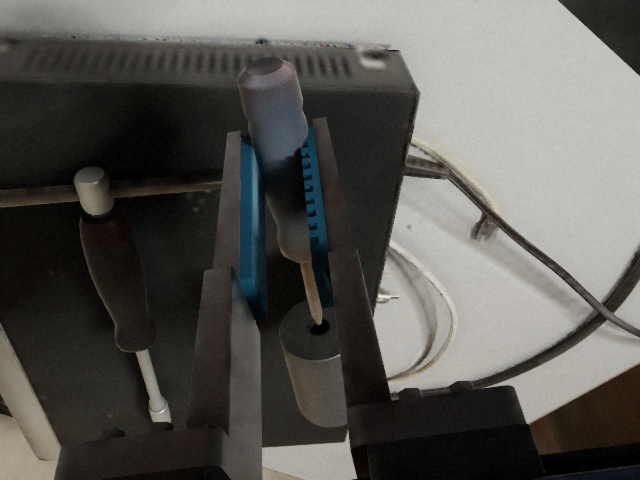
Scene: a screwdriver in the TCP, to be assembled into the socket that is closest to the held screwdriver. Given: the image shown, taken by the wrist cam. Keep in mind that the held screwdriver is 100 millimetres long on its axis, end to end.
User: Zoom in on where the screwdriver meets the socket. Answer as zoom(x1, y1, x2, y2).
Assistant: zoom(260, 260, 370, 370)
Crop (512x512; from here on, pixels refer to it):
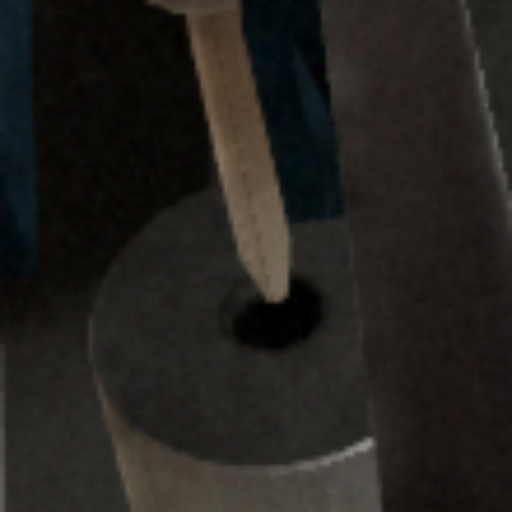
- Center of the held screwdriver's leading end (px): (275, 295)
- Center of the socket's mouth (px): (274, 311)
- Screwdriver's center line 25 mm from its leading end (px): (227, 80)
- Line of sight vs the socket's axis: 39°
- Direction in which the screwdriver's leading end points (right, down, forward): [0.13, 0.71, 0.69]
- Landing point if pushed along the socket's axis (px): (282, 333)
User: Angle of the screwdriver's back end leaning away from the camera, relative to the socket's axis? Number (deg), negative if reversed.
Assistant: -1
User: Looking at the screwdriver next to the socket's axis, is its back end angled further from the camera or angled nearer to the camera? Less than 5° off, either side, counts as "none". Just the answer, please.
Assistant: none
